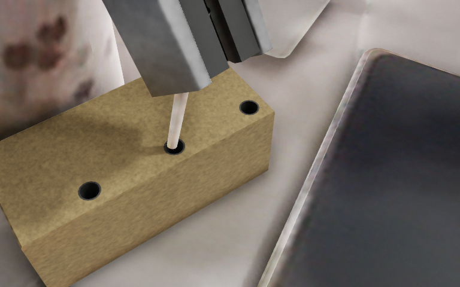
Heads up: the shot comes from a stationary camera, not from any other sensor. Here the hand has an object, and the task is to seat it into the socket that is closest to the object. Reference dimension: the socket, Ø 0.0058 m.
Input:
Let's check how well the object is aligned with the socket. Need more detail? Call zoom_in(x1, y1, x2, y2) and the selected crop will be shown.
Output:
zoom_in(120, 70, 220, 170)
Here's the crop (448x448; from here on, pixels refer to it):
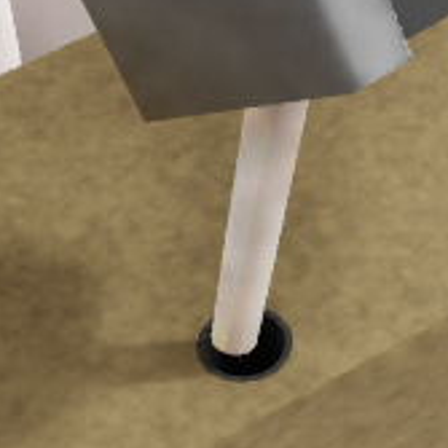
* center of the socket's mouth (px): (244, 343)
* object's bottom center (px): (234, 339)
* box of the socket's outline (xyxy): [203, 312, 285, 376]
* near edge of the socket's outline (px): (248, 376)
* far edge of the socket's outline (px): (240, 311)
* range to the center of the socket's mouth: 17.0 cm
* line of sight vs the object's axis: 49°
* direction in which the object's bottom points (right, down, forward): [-0.19, 0.75, 0.64]
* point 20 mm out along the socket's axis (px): (221, 157)
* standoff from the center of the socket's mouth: 1 mm
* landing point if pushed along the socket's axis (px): (235, 350)

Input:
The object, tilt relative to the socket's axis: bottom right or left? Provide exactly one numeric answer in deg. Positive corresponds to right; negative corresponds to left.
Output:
-12

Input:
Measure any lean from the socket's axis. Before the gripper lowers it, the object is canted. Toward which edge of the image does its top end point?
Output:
Right

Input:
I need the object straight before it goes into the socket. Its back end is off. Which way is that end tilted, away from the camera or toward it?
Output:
Away from the camera.
